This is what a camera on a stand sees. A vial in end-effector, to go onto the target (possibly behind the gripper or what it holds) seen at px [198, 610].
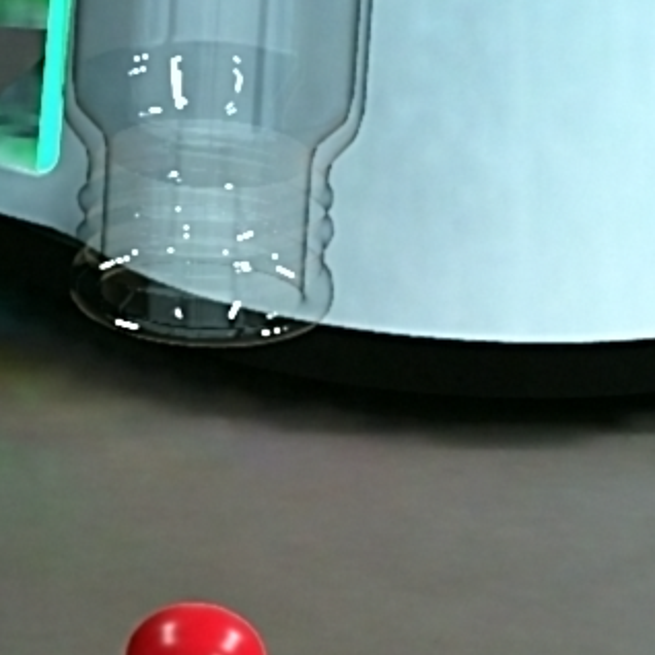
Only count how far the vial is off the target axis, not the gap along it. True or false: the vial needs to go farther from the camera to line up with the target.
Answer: False
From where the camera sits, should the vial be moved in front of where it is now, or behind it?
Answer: in front
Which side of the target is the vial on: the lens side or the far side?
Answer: the far side
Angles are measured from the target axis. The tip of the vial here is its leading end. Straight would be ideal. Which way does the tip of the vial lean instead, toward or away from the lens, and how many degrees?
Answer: Away from the lens, 3°
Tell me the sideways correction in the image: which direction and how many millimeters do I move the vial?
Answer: Right, 1.6 mm
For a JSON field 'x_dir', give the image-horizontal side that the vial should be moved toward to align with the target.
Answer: right
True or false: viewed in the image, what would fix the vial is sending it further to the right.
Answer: True
